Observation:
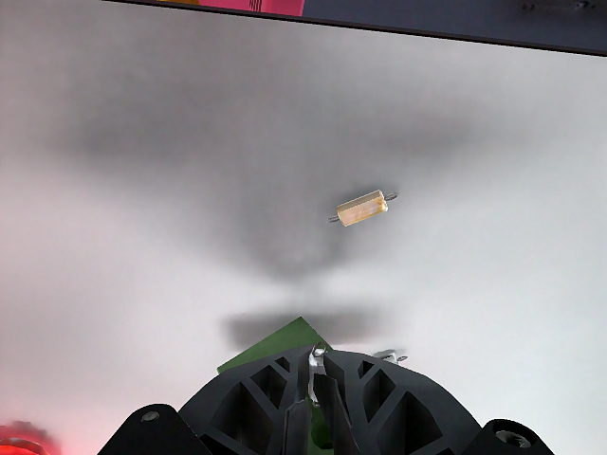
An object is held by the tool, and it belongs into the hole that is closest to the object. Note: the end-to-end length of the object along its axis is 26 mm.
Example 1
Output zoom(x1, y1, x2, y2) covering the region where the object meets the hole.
zoom(270, 305, 420, 455)
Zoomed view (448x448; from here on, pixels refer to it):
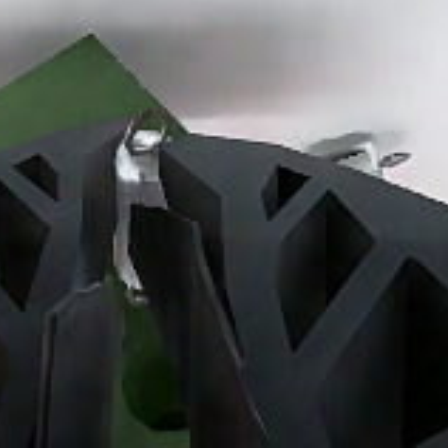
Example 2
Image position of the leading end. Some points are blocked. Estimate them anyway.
(148, 303)
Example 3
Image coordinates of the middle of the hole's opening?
(166, 383)
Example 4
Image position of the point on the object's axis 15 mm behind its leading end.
(148, 197)
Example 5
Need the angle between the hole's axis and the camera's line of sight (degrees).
27 deg
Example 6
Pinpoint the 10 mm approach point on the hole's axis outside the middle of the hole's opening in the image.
(157, 333)
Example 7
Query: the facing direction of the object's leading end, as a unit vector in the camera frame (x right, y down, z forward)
[0.02, 0.93, 0.36]
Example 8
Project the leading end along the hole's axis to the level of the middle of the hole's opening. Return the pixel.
(150, 314)
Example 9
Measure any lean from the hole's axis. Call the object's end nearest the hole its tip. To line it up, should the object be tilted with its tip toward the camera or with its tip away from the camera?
Tilt it 11° with its tip away from the camera.
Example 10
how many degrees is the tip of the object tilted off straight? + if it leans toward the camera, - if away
+11°
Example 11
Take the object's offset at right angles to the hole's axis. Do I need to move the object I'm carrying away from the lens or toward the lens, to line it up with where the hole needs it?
I need to move it toward the lens.
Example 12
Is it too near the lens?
No
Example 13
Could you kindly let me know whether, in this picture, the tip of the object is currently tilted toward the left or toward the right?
The tip is tilted toward the left.
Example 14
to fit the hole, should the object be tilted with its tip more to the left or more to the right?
right
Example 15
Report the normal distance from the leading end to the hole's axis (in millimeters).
8 mm
